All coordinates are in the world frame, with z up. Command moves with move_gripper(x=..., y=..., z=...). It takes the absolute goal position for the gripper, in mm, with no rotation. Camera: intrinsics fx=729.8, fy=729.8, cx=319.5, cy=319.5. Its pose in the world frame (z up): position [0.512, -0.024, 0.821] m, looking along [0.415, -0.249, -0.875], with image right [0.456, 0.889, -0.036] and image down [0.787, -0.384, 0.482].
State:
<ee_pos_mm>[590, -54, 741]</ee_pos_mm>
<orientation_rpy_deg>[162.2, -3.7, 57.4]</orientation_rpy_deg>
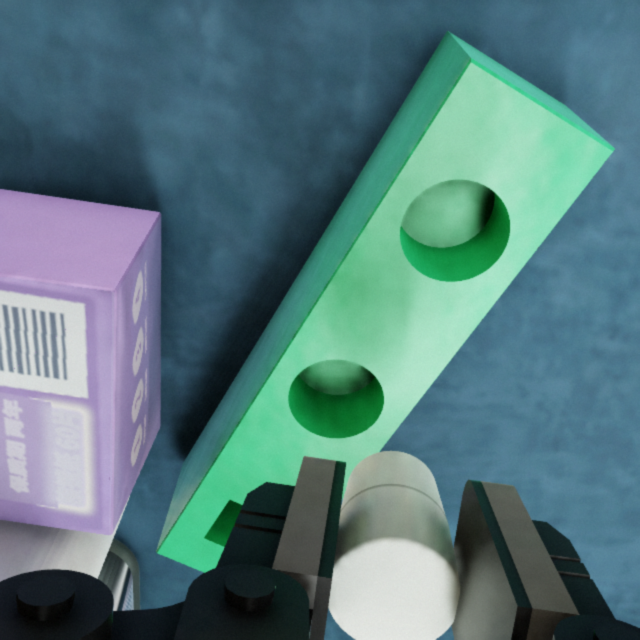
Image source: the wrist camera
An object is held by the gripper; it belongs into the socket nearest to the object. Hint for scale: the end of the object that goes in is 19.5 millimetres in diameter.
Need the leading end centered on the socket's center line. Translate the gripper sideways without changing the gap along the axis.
move_gripper(x=587, y=-65, z=741)

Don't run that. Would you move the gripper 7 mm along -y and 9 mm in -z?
move_gripper(x=590, y=-61, z=732)
